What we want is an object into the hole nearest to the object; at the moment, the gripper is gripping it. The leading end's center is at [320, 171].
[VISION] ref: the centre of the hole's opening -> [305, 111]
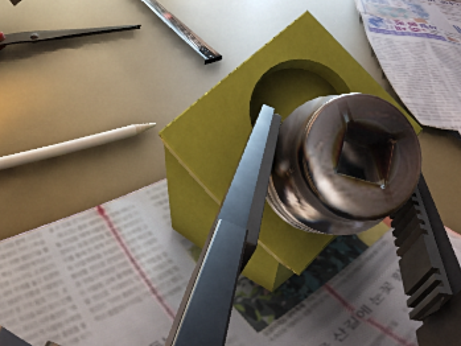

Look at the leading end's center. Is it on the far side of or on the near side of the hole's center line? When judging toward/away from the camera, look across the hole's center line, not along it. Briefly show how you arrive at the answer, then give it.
Leading end at [320, 171], hole at [305, 111]
Gap along the axis ≈ 18.8 mm
Pushed straight in, it lands at [305, 175]
Its miss has a component of 29.0 px to the near side
Scale that way ≈ 2.41 px/mm
Offset = 29.0 / 2.41 = 12.0 mm
Answer: near side
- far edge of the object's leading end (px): [369, 144]
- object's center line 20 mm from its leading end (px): [341, 164]
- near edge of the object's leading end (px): [265, 200]
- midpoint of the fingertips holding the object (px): [336, 154]
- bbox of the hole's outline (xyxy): [249, 58, 356, 167]
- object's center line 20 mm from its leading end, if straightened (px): [341, 166]
